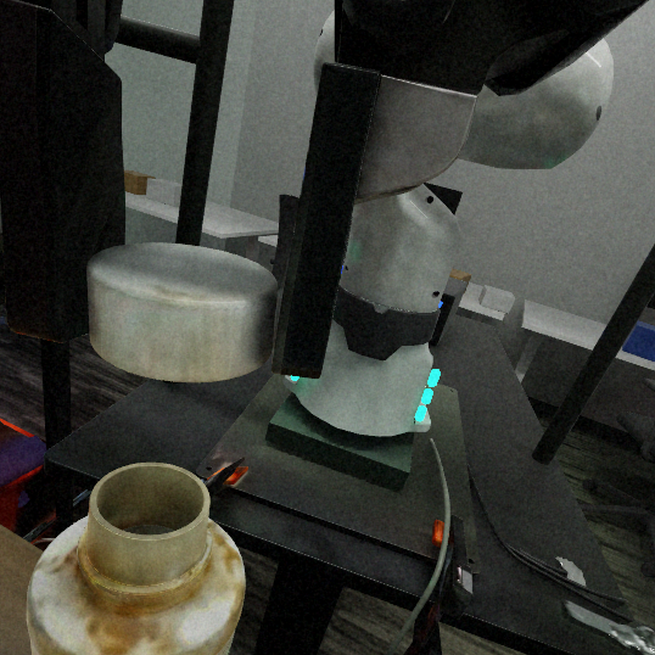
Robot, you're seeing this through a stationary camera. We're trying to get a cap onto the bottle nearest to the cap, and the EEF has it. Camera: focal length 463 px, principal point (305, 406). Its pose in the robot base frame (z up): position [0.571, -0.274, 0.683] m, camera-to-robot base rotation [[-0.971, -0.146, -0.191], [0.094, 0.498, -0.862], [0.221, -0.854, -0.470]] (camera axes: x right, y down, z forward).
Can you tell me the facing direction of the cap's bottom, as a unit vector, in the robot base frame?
[-0.06, -0.05, -1.00]
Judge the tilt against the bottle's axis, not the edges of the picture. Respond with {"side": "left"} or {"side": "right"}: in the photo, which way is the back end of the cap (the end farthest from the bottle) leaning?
{"side": "left"}
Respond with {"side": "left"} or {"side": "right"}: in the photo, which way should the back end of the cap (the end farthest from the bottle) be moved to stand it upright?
{"side": "right"}
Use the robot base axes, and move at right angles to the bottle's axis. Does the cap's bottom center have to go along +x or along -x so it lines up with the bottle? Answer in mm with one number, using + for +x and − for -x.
2.9
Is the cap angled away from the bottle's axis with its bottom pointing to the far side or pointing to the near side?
Far side
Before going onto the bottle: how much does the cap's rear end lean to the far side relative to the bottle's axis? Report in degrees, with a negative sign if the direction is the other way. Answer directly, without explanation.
-3
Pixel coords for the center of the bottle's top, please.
(152, 496)
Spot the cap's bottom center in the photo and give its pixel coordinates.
(185, 340)
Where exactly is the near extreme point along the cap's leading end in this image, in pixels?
(183, 384)
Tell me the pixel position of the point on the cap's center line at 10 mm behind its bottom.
(187, 277)
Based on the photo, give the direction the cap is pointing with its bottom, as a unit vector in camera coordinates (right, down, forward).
[-0.17, 0.83, 0.53]
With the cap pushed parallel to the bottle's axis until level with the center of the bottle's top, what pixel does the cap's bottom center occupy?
(168, 496)
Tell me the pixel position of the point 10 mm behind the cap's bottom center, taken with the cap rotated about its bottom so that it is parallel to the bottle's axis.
(192, 276)
